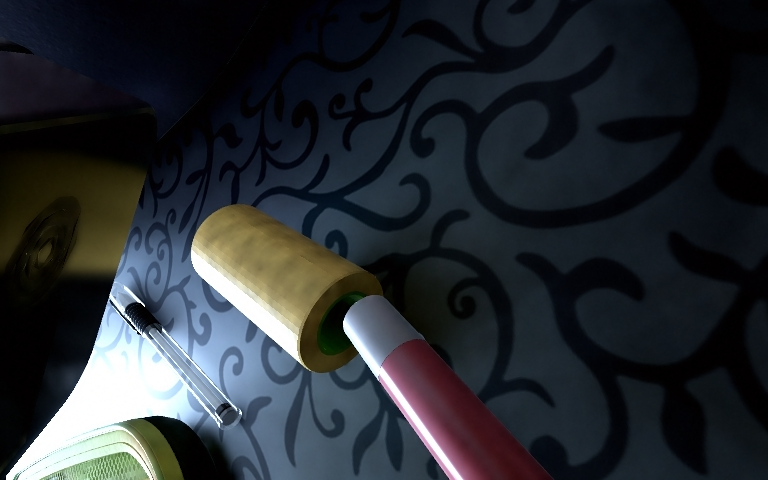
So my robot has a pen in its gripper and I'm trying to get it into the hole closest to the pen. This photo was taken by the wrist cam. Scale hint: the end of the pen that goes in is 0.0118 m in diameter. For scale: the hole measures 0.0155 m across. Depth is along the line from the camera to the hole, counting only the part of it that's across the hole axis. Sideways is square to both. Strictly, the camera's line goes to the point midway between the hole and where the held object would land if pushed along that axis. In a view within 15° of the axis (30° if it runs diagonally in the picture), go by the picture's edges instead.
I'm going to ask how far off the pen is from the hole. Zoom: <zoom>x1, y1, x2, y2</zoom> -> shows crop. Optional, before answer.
<zoom>150, 50, 580, 480</zoom>
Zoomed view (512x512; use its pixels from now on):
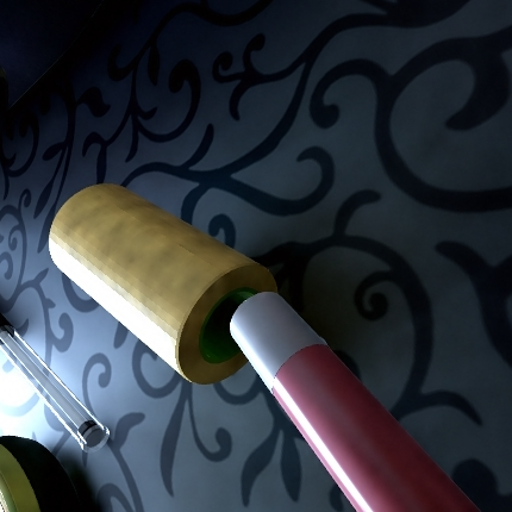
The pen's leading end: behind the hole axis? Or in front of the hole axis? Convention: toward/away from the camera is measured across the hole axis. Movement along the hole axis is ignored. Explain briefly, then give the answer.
Leading end at [255, 314], hole at [232, 325]
Gap along the axis ≈ 10.4 mm
Pushed straight in, it lands at [218, 290]
Its miss has a component of 31.4 px toward the viewer
Scale that way ≈ 3.06 px/mm
Offset = 31.4 / 3.06 = 10.3 mm
Answer: In front
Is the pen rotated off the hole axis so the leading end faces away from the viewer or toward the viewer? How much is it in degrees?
8° away
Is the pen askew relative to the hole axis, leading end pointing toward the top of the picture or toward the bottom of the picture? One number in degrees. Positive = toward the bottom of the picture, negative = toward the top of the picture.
-13
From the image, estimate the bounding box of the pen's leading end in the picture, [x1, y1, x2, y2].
[227, 288, 282, 340]
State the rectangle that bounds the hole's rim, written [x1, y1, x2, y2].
[202, 291, 259, 359]
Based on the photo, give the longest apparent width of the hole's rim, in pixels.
77
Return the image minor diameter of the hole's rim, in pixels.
44
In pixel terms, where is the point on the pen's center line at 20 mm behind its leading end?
[318, 391]
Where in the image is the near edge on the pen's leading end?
[238, 301]
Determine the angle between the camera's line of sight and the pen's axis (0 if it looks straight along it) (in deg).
48
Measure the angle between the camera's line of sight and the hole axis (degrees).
54
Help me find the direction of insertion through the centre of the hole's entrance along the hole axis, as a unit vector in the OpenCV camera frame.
[-0.72, -0.35, 0.60]
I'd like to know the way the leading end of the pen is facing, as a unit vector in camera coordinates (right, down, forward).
[-0.51, -0.45, 0.73]
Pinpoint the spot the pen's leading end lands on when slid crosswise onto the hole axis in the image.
[267, 350]
